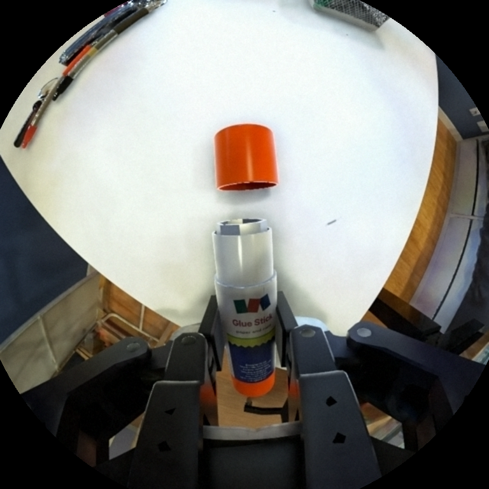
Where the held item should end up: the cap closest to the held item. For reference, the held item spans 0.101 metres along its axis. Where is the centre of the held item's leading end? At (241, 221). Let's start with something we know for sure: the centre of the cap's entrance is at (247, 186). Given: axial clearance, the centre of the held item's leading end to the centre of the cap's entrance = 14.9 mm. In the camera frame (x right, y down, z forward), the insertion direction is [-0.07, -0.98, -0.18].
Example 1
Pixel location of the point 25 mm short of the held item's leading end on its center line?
(245, 278)

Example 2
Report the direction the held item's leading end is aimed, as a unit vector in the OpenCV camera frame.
[-0.07, -0.97, -0.23]

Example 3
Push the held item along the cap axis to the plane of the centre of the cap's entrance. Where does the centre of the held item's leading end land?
(238, 185)

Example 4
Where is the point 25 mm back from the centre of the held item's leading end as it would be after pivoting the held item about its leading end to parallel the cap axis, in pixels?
(245, 279)

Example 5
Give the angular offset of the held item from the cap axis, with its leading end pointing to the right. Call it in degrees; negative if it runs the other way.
0

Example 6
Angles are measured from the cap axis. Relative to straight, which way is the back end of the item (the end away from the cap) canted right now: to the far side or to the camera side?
Far side

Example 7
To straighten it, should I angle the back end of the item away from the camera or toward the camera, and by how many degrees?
Toward the camera, 3 degrees

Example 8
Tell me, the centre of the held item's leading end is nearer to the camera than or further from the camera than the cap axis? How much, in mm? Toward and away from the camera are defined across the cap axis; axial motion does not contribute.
Can't tell exactly from this view: probably between 14 mm nearer and 1 mm further. I'd look again from closer, or from another side.
